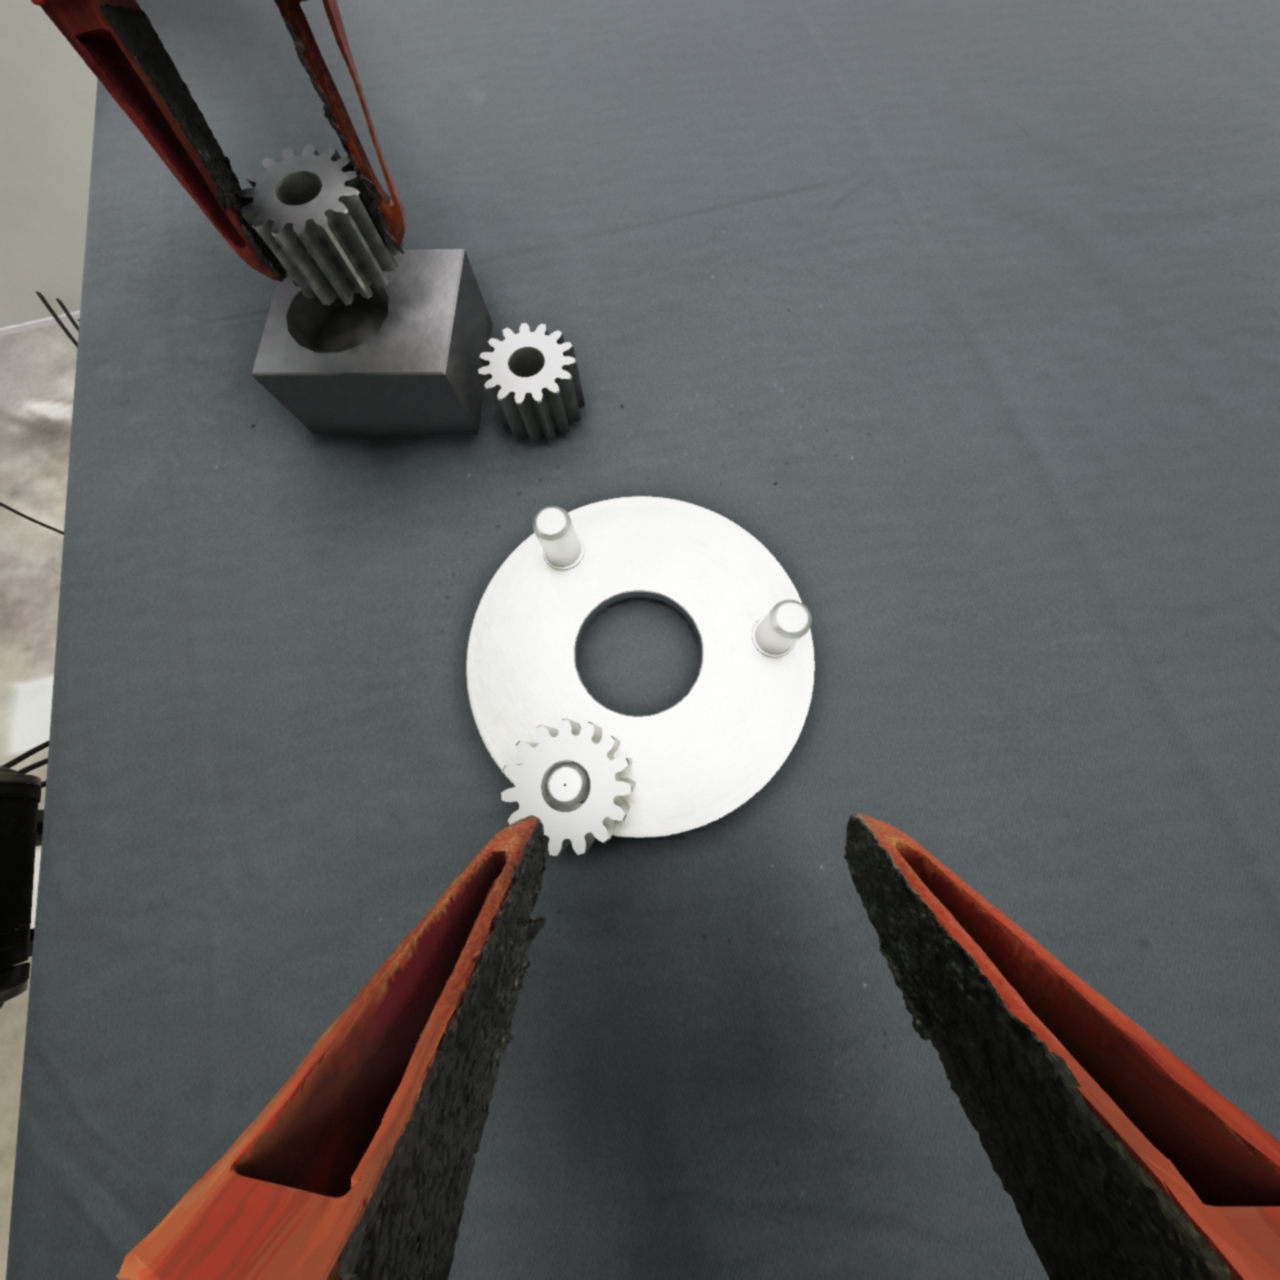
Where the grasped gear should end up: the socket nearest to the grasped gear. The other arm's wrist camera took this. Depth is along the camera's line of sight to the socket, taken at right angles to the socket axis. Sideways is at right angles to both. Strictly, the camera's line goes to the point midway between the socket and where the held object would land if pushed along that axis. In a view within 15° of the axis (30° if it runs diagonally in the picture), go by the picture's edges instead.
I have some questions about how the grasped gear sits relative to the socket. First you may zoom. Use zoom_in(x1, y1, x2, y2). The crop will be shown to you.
zoom_in(200, 150, 490, 440)
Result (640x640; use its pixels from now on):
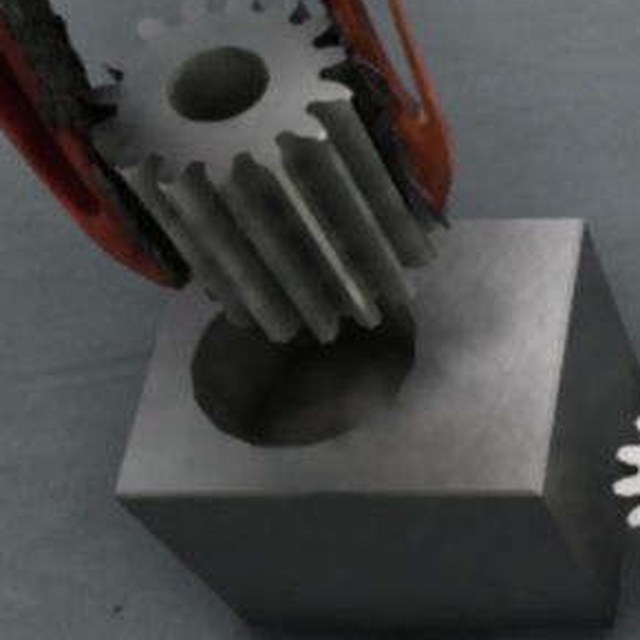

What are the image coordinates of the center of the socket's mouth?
(303, 354)

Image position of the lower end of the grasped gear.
(323, 251)

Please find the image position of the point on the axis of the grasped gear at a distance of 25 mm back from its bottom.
(220, 87)

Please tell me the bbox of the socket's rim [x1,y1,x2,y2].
[190, 266, 416, 447]

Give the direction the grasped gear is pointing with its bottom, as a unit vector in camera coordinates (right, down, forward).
[0.03, 0.24, 0.97]

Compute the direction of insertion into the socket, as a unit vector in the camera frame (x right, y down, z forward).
[0.03, 0.25, 0.97]

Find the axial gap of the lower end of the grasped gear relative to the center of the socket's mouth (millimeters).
12.8 mm

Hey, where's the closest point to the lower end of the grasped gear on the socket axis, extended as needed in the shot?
(256, 287)

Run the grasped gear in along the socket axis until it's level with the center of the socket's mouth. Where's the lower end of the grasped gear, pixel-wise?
(367, 320)

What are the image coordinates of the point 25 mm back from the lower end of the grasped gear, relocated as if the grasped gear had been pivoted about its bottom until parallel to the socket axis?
(220, 86)
